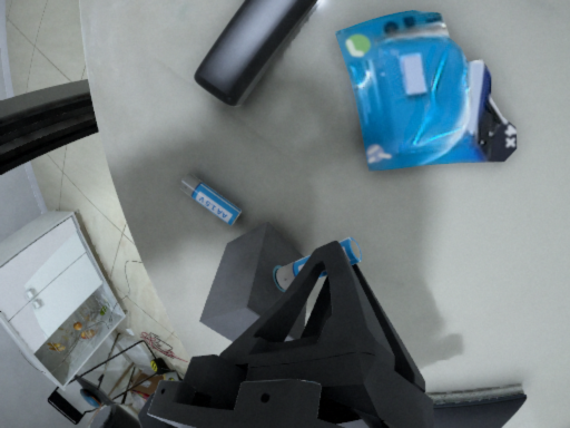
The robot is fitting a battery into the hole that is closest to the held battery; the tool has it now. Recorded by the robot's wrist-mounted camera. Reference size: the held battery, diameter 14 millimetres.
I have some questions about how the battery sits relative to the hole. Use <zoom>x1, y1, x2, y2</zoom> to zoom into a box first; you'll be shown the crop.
<zoom>220, 230, 340, 350</zoom>
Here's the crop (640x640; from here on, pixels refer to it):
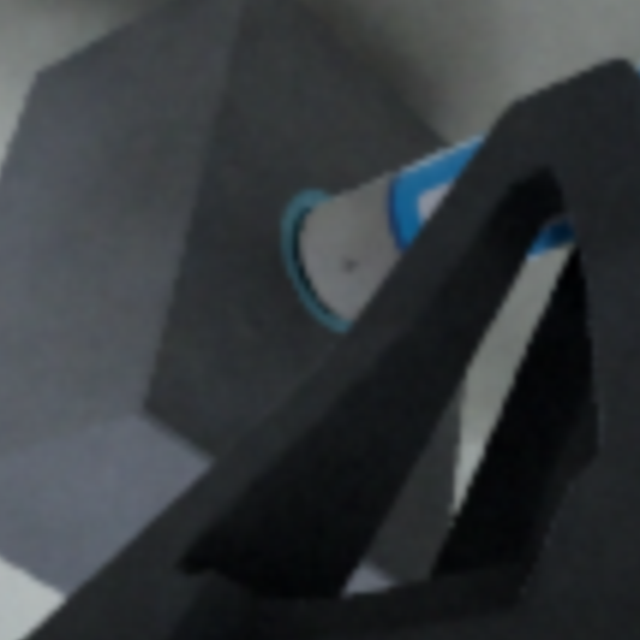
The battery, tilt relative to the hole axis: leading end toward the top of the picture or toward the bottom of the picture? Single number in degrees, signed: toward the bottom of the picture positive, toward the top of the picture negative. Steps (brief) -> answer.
Leading end at (332, 266)
10 mm back along its center line: (402, 239)
If it were straight, that would be at (403, 239)
The difference has a component of 0.8 px toward the top of the picture
At about 9.15 px/mm, that's 0.8 / 9.15 = 0.1 mm
Its back end leans asin(0.1 / 10) = 1° that way, so its leading end points toward the bottom of the picture
Answer: +1
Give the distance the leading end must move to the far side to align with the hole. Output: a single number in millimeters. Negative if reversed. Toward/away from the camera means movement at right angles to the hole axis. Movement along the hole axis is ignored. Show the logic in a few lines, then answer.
Leading end at (332, 266), hole at (332, 261)
Gap along the axis ≈ 6.1 mm
Pushed straight in, it lands at (290, 282)
Its miss has a component of 46.5 px to the near side
Scale that way ≈ 4.95 px/mm
Offset = 46.5 / 4.95 = 9.4 mm
Answer: +9.4
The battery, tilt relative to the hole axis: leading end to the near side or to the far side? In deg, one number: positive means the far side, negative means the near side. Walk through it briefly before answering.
Leading end at (332, 266)
10 mm back along its center line: (402, 239)
If it were straight, that would be at (403, 239)
The difference has a component of 1.1 px to the near side
At about 4.85 px/mm, that's 1.1 / 4.85 = 0.2 mm
Its back end leans asin(0.2 / 10) = 1° that way, so its leading end points to the far side
Answer: +1
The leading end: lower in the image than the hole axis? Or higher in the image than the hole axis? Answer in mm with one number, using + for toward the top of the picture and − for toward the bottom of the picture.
-0.6
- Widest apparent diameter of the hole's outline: 122 px
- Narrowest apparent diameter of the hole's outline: 69 px
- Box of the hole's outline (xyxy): [291, 203, 370, 319]
